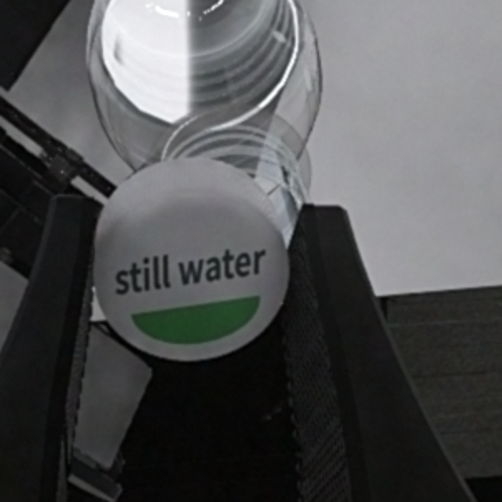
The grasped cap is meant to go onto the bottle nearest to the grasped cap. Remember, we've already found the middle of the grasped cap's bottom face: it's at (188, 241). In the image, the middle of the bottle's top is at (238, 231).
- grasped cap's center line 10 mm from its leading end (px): (191, 273)
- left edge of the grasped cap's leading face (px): (96, 256)
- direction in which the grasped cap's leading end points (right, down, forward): [-0.08, -0.32, 0.94]
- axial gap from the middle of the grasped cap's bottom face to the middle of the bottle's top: 0.0020 m
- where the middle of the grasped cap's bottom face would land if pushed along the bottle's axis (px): (188, 235)
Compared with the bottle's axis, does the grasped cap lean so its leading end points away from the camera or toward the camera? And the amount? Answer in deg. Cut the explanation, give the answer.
away, 5 degrees
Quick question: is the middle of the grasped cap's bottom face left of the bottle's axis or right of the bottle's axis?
left
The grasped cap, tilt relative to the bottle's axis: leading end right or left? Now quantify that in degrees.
0 degrees
